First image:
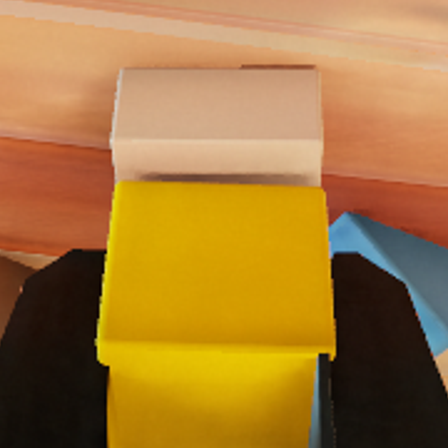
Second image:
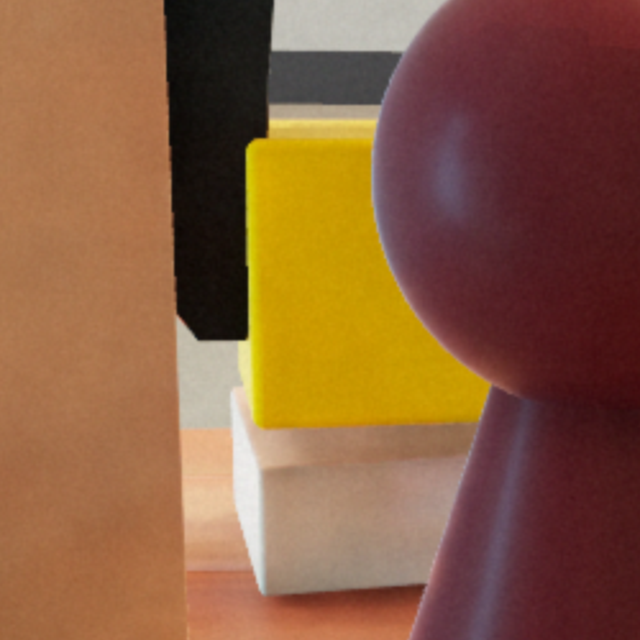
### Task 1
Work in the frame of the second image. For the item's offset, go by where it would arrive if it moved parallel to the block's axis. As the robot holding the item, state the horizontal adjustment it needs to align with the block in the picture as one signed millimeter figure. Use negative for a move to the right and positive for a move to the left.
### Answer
+0.7 mm

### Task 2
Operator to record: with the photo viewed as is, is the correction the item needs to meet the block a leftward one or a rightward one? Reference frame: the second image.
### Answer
Leftward

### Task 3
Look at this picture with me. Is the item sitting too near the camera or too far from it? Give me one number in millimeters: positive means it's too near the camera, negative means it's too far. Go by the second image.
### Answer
+4.9 mm

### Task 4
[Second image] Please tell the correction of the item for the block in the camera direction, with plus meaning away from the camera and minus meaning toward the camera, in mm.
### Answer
+4.9 mm

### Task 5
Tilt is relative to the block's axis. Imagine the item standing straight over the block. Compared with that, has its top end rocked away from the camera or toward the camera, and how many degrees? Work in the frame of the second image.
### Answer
Away from the camera, 6 degrees.

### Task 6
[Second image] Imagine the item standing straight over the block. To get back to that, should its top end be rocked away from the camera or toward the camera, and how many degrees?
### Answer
Toward the camera, 6 degrees.
